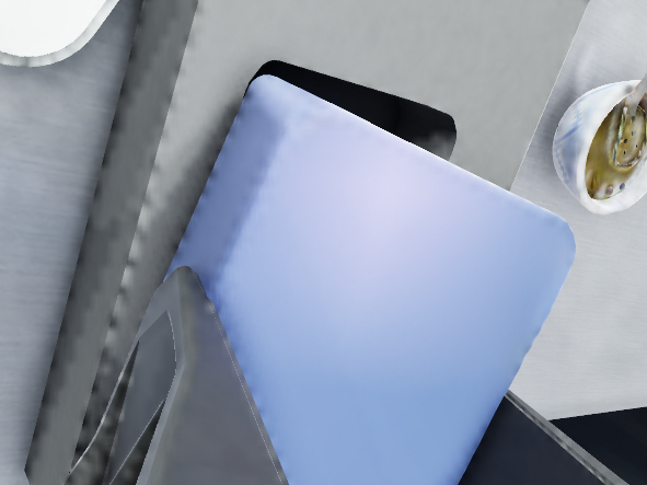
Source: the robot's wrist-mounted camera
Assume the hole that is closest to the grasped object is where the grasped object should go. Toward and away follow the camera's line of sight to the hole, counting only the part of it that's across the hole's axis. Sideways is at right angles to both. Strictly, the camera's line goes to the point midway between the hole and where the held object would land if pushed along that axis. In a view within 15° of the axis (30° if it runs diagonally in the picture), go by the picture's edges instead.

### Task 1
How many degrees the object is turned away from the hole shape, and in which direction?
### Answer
9° clockwise
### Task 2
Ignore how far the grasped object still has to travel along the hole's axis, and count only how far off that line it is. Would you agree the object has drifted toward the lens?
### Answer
Yes
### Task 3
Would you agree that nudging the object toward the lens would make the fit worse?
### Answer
Yes
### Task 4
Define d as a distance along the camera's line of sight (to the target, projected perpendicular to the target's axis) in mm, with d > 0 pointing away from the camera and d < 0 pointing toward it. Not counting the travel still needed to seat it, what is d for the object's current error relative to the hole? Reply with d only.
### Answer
-6.9
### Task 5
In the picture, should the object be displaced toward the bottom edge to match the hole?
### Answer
No
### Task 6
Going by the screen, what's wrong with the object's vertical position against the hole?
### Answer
It's low
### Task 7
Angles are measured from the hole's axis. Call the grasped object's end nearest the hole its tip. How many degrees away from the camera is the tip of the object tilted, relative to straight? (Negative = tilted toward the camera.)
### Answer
16°
